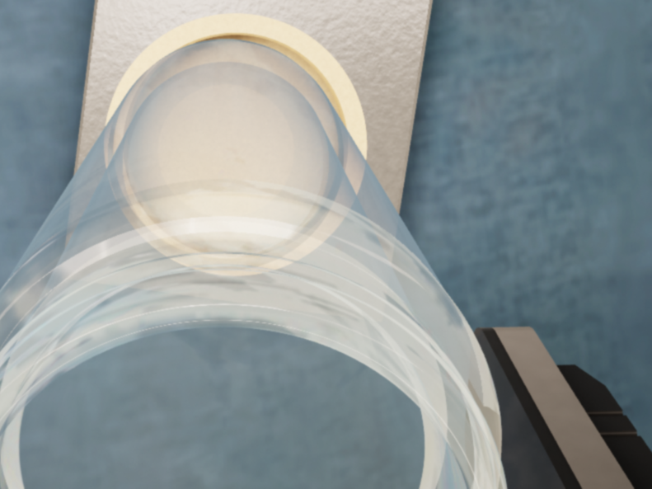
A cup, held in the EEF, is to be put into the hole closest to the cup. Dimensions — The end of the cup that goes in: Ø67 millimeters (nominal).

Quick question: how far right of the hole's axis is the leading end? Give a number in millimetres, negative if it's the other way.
-2.7

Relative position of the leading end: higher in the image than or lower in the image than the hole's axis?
lower

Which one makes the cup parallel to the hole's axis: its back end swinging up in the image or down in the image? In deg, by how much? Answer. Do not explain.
up, 9°

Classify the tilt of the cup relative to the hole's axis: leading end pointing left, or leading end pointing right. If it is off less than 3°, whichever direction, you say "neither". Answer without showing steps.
neither
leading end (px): [226, 151]
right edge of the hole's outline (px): [348, 146]
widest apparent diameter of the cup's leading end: 225 px
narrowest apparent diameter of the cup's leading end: 218 px
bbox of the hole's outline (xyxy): [123, 33, 347, 256]
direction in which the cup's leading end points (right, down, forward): [-0.01, -0.24, 0.97]
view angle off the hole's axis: 4°
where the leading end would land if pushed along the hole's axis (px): [226, 149]
